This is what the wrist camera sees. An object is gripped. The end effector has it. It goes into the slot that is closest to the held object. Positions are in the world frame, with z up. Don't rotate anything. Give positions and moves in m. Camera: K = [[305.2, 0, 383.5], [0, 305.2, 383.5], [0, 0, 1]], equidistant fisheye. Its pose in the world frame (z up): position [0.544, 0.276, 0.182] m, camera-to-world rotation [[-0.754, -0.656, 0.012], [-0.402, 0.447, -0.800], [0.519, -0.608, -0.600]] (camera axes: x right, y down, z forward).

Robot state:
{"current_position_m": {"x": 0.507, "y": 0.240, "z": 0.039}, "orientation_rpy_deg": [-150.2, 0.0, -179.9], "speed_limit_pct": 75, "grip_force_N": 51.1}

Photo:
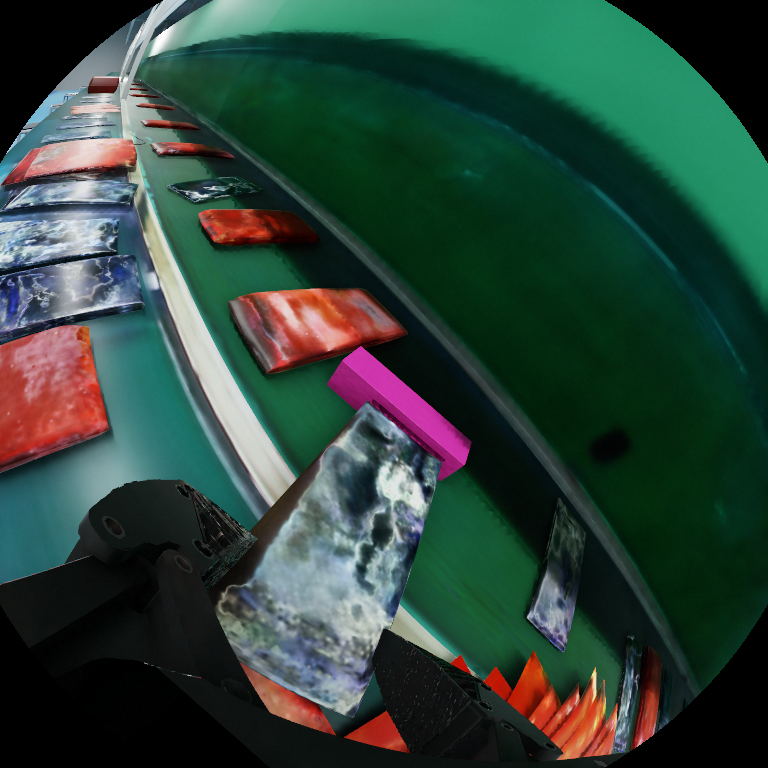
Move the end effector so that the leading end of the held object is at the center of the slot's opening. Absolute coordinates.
{"x": 0.504, "y": 0.231, "z": 0.035}

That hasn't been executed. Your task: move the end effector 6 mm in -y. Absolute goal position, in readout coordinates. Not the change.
{"x": 0.507, "y": 0.234, "z": 0.039}
